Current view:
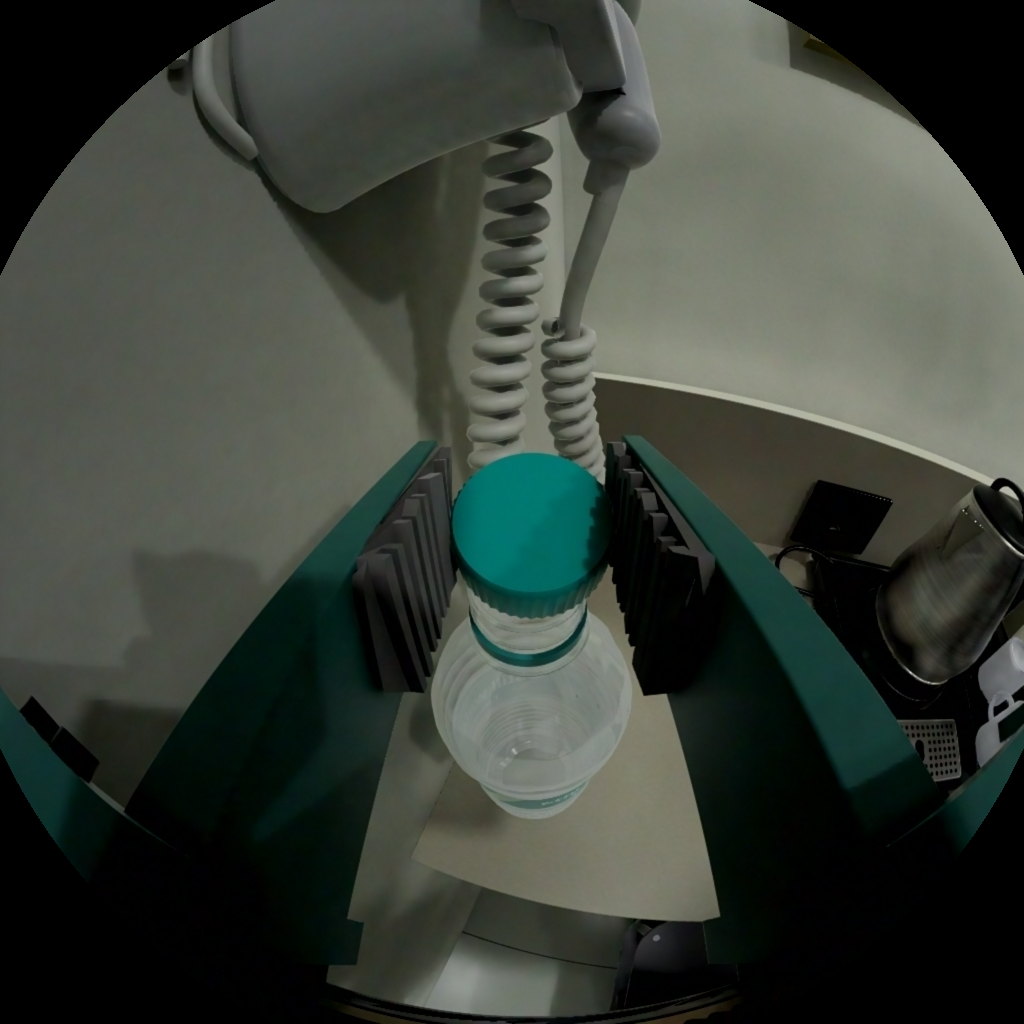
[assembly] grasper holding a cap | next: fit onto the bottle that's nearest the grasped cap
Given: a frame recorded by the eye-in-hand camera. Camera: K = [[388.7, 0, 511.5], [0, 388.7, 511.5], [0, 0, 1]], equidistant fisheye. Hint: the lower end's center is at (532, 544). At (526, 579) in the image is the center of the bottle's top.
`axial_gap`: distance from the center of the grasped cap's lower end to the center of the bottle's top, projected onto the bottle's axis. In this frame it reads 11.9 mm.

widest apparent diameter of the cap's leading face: 153 px
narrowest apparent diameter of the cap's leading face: 137 px
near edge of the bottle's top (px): (528, 631)
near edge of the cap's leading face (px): (535, 619)
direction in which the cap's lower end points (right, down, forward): [0.05, 0.52, 0.85]
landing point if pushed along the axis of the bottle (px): (533, 580)
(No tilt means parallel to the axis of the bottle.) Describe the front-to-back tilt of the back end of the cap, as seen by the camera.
Leaning toward the camera
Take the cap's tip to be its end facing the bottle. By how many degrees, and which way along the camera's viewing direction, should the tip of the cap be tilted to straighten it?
17° toward the camera
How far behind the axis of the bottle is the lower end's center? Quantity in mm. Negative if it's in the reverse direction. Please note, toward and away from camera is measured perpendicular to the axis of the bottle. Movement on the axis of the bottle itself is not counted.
-0.4
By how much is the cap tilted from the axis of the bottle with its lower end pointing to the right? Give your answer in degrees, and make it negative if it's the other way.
0
